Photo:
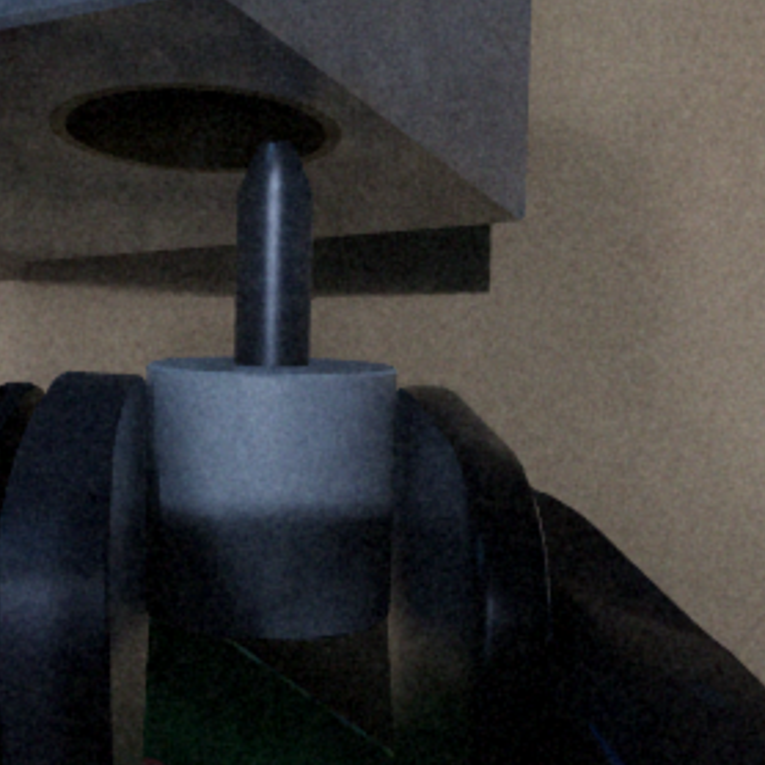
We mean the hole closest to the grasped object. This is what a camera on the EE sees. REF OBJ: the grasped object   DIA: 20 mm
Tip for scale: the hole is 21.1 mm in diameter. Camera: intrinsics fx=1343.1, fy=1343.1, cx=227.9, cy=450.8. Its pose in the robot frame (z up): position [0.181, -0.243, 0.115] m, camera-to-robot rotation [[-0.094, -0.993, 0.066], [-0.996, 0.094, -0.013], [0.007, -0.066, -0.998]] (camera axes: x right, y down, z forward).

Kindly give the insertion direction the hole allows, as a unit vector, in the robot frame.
[0.99, -0.14, 0.00]
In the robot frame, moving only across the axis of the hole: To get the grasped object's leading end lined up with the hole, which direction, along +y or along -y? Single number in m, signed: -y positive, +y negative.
-0.006
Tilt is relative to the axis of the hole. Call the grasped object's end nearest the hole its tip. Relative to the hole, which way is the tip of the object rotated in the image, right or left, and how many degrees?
Left, 2 degrees
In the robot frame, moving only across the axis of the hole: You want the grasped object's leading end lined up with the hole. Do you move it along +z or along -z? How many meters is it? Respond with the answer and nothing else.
-z, 0.004 m
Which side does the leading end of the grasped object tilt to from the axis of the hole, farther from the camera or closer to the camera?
Closer
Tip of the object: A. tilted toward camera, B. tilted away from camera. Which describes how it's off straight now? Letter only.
A
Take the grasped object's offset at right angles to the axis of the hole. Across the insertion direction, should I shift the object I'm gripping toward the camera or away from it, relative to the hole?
I should shift it away from the camera.
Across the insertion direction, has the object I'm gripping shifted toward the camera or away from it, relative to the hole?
It has shifted toward the camera.
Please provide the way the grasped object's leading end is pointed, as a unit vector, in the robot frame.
[0.97, -0.11, 0.20]
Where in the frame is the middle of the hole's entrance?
(195, 133)
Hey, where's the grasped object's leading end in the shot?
(276, 141)
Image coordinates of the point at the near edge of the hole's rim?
(193, 89)
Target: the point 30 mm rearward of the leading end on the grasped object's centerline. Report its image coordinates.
(268, 519)
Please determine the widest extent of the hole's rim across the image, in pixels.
261 px
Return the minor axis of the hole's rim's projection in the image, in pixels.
79 px
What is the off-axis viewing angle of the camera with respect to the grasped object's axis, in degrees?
85 degrees
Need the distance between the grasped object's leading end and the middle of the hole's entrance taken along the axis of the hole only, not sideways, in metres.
0.002 m
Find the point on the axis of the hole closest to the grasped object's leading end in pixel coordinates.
(195, 151)
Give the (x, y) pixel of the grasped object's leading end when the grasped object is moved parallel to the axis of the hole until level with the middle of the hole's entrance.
(277, 122)
